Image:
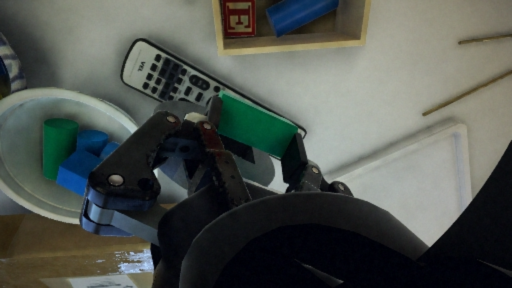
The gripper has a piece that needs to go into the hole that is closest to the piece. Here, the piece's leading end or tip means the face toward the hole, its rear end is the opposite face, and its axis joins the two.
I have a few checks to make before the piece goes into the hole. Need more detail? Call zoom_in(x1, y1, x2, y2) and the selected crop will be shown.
zoom_in(160, 60, 350, 250)
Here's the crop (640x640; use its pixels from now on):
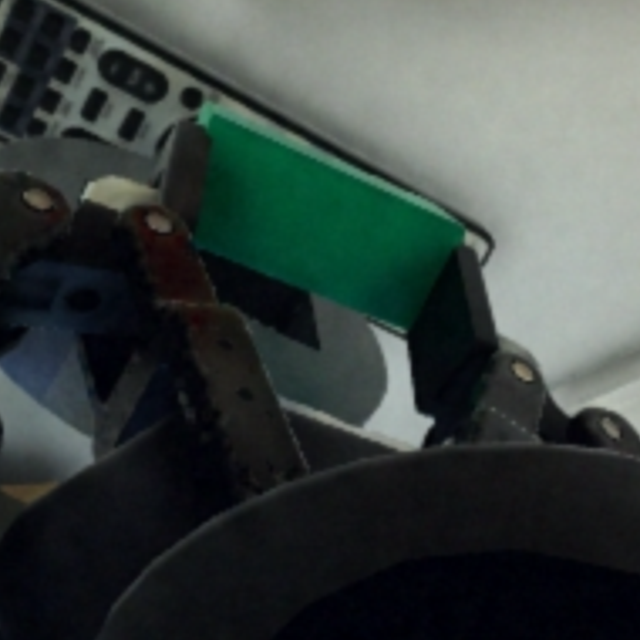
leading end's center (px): [284, 270]
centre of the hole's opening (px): [202, 265]
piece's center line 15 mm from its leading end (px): [312, 210]
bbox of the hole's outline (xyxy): [67, 179, 321, 353]
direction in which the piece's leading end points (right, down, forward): [-0.43, 0.88, 0.21]
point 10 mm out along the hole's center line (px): [222, 232]
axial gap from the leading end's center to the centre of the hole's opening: 13.3 mm
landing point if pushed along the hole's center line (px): [255, 314]
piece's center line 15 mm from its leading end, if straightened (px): [319, 217]

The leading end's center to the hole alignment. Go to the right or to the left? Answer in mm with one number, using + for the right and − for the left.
-16.7

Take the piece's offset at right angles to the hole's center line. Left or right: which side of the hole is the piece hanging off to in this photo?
right

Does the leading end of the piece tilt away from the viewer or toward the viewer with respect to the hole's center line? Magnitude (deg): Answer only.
toward, 9°

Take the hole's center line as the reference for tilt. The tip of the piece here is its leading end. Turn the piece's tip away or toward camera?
away

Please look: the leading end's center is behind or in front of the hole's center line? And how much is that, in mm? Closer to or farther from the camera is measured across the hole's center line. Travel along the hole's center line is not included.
in front, 7.7 mm

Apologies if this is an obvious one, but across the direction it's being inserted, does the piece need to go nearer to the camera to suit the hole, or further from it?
further

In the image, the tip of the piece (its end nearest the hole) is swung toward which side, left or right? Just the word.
right

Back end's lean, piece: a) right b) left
b
